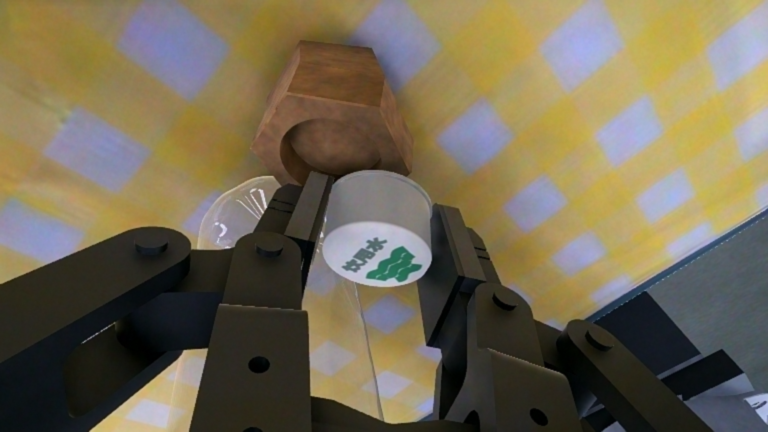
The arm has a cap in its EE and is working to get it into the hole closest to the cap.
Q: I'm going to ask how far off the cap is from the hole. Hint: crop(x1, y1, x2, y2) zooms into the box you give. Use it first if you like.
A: crop(220, 0, 600, 380)
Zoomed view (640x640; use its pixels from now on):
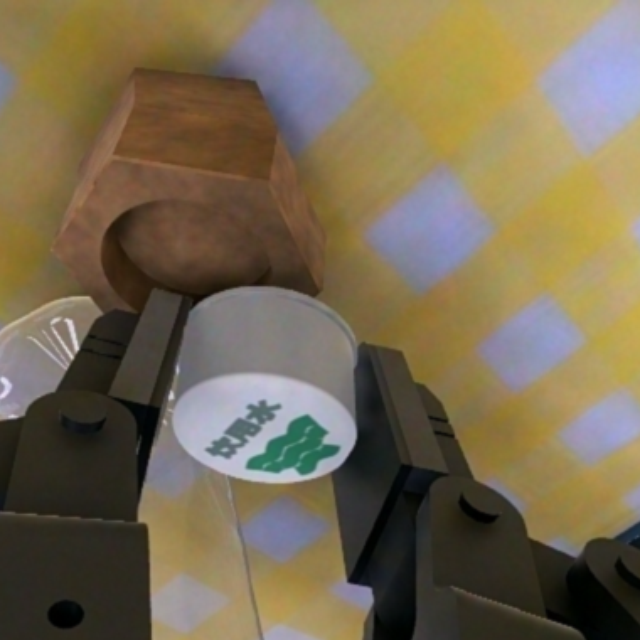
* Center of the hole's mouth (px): (186, 271)
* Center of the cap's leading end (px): (267, 350)
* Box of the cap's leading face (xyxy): [179, 285, 357, 403]
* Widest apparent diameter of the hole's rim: 176 px
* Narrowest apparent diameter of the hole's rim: 126 px
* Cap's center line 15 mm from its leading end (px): (258, 420)
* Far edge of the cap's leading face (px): (253, 400)
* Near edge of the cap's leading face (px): (285, 288)
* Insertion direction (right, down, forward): [0.09, -0.76, 0.65]
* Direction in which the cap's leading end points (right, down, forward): [0.09, -0.77, 0.63]
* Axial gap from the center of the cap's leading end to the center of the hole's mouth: 15.4 mm
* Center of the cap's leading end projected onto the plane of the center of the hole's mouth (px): (275, 289)
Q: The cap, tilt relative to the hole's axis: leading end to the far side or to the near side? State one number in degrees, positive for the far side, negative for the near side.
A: -1
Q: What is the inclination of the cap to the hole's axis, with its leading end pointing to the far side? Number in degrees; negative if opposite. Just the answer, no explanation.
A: -1
